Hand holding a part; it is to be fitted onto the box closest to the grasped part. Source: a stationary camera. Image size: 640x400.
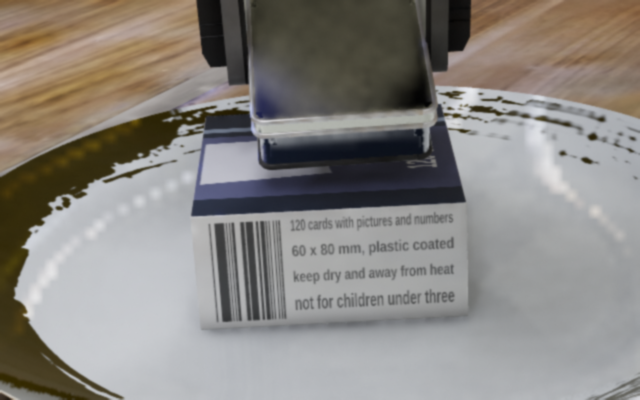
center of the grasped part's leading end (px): (337, 83)
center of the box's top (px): (325, 154)
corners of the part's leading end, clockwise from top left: (251, 14), (407, 4), (434, 160), (258, 172)
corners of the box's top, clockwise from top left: (204, 114), (442, 102), (468, 202), (188, 216)
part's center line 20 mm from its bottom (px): (335, 31)
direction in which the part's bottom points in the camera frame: [0.04, 0.71, 0.70]
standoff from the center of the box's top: 21 mm
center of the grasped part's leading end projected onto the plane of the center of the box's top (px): (340, 147)
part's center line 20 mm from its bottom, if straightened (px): (334, 19)
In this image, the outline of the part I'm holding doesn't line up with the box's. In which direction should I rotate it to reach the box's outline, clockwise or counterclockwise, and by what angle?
Clockwise, 2°.
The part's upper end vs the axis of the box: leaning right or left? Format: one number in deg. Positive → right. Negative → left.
0
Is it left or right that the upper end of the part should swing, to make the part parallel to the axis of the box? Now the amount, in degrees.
0°
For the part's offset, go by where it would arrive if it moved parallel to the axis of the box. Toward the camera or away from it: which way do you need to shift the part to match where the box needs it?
Toward
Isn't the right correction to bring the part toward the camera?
Yes
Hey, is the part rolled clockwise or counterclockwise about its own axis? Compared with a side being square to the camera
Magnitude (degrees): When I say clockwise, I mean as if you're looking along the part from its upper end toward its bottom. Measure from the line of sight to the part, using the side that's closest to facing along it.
counterclockwise, 3°
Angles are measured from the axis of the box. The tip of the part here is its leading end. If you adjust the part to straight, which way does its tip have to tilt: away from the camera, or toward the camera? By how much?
Toward the camera, 21 degrees
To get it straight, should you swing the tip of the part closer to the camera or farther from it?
closer
